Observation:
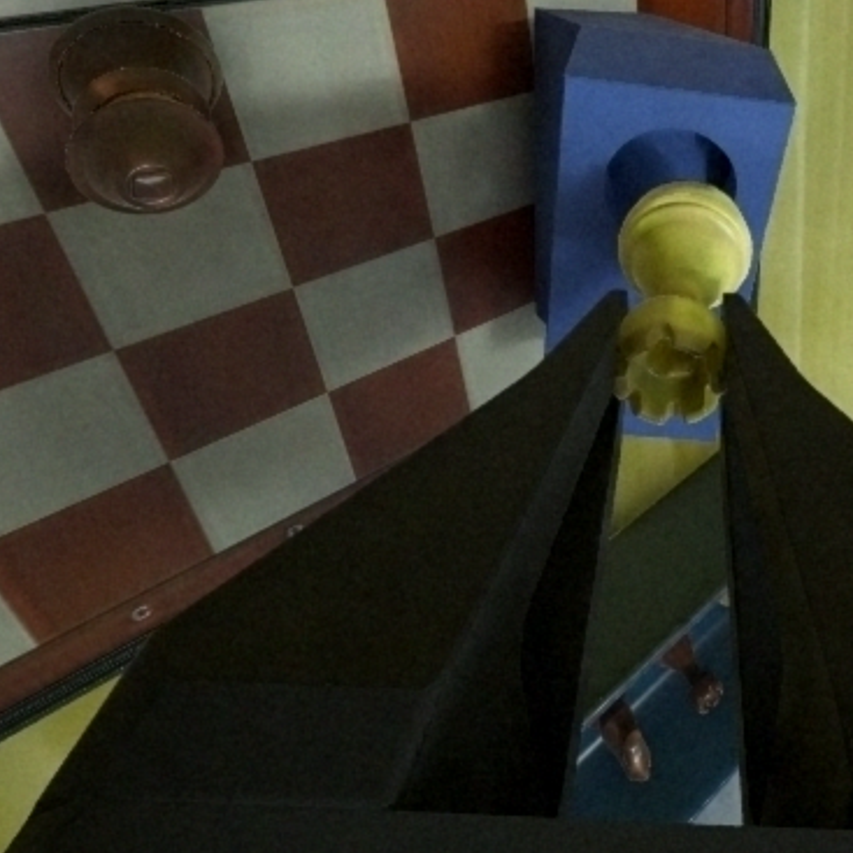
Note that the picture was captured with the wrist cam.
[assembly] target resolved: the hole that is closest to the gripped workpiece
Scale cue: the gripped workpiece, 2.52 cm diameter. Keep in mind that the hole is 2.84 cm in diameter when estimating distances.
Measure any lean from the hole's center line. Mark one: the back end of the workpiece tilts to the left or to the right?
left

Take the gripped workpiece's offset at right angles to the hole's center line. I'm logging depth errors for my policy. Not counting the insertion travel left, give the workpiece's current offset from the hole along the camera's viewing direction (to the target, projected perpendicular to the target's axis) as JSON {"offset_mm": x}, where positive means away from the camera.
{"offset_mm": 3.0}

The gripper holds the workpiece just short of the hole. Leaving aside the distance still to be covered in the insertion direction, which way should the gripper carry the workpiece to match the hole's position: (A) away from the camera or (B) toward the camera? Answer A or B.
B

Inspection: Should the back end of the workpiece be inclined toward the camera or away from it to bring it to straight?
The back end should be inclined 4° away from the camera.

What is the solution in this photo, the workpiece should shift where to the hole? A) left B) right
A
